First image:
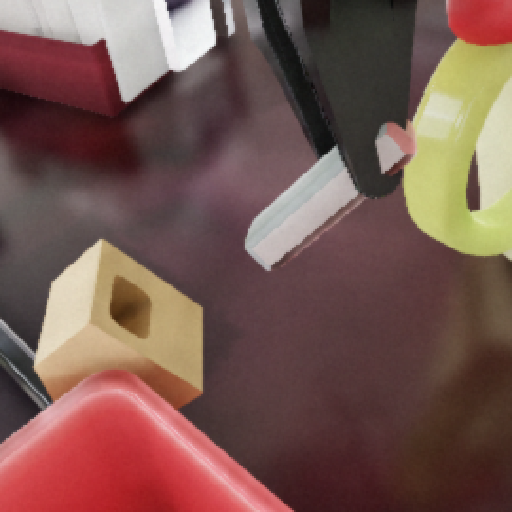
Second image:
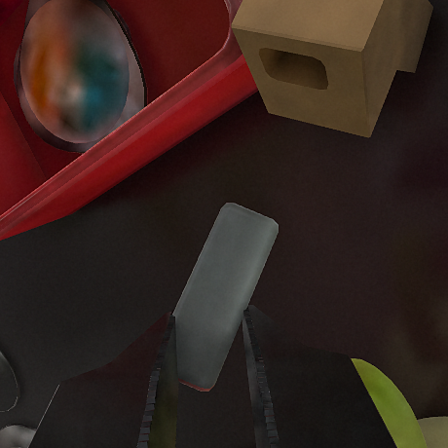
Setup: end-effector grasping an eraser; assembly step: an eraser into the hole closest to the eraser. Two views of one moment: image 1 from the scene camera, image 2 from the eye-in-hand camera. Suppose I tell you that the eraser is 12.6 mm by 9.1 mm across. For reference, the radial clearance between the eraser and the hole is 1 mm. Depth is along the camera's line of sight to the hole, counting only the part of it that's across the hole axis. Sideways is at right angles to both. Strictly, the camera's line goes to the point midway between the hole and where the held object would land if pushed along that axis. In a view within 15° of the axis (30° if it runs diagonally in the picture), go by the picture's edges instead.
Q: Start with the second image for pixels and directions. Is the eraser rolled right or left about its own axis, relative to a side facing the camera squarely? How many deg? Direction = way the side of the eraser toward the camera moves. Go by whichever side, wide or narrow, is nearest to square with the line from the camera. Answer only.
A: Left, 3 degrees
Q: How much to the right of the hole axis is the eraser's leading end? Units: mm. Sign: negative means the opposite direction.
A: 4.3
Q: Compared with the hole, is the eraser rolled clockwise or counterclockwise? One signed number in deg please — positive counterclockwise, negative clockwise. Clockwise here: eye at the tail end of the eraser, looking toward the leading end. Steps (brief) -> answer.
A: Across its leading end, its midline runs from (226, 203) to (279, 225)
Matched to the hole, that would run from (227, 206) to (279, 222)
So it's rolled about 19° clockwise
Answer: -19
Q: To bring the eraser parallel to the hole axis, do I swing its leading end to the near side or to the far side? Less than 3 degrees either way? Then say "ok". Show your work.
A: If it were straight, the eraser would be seen about 77° from end-on
It's seen about 73° from end-on
Its tail end leans 77 - 73 = 4° to the near side, so its leading end points to the far side
Answer: Near side
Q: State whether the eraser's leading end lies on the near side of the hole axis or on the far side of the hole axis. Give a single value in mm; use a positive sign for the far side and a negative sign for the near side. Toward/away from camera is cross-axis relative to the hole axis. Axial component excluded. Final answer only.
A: 7.5
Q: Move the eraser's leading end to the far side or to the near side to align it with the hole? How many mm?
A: Near side, 7.5 mm
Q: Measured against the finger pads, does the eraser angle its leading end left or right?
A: Right
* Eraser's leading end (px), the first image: (259, 249)
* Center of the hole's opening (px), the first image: (131, 306)
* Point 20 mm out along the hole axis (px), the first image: (194, 257)
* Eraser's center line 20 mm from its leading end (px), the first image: (334, 185)
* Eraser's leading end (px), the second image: (252, 214)
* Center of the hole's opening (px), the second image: (293, 69)
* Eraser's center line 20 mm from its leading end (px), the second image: (214, 303)
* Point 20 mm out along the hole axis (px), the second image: (256, 153)
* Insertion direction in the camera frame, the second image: [0.39, -0.90, 0.20]
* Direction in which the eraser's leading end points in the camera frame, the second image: [0.38, -0.88, 0.28]
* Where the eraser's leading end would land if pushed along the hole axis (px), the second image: (305, 93)
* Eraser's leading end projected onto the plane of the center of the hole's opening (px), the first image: (160, 322)
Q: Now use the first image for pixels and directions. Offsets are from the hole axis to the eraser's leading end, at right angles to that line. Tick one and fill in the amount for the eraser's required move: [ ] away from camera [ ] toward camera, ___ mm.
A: Toward camera, 5.5 mm
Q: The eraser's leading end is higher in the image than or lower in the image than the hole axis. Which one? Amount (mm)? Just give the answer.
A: Lower, 6.7 mm
